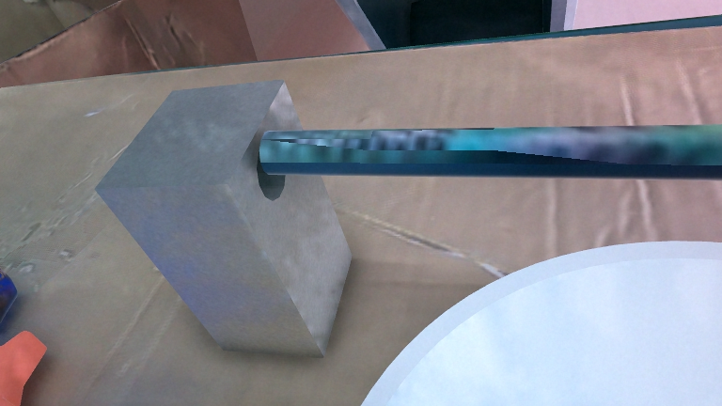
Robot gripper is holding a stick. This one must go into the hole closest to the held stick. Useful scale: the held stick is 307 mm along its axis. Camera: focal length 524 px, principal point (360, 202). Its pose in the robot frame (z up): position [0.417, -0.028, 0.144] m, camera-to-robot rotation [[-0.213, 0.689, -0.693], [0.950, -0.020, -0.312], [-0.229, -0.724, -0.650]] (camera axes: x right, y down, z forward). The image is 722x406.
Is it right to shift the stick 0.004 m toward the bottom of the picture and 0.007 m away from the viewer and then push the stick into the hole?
Not yet. Swing the stick's tail end 3° toward the top of the picture and 3° toward the viewer, pivoting on its leading end. Then make that move, and push it straight in.
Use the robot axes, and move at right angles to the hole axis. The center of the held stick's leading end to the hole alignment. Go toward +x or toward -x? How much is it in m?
-x, 0.003 m
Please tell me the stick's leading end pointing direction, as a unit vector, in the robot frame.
[0.01, -1.00, 0.07]
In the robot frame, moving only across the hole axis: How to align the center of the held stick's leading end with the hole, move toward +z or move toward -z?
-z
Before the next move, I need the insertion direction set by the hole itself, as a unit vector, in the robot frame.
[0.00, -1.00, 0.00]
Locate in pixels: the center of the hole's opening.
(272, 170)
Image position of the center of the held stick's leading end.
(269, 152)
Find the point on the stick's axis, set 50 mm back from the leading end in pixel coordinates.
(487, 152)
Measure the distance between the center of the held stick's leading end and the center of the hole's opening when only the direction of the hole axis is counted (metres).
0.003 m
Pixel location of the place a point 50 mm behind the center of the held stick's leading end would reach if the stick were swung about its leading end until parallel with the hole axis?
(487, 140)
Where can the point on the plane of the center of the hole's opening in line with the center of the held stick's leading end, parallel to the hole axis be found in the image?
(257, 153)
